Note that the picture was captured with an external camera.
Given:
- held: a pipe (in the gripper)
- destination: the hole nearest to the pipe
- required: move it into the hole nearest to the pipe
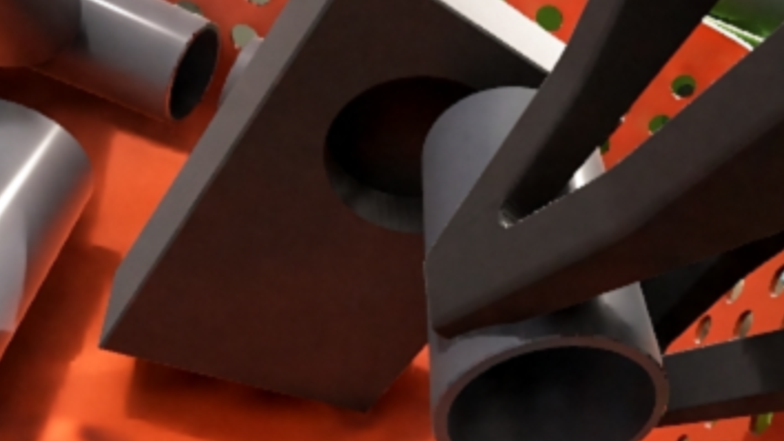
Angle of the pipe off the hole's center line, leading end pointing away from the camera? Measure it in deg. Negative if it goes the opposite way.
-1
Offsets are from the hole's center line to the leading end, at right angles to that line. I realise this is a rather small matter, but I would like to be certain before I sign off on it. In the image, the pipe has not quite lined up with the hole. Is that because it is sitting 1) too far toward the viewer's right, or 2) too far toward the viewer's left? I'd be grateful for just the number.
1
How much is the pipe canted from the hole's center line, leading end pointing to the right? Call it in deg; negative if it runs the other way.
5
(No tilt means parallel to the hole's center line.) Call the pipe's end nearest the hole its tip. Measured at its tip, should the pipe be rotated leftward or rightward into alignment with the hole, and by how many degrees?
Leftward, 5°
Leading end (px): (512, 162)
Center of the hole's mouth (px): (425, 160)
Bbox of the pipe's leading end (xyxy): [421, 86, 597, 228]
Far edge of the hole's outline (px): (446, 230)
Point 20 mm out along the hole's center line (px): (438, 231)
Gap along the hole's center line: 5.9 mm
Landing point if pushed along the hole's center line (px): (506, 144)
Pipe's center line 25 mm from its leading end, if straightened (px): (541, 254)
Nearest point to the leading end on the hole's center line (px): (428, 179)
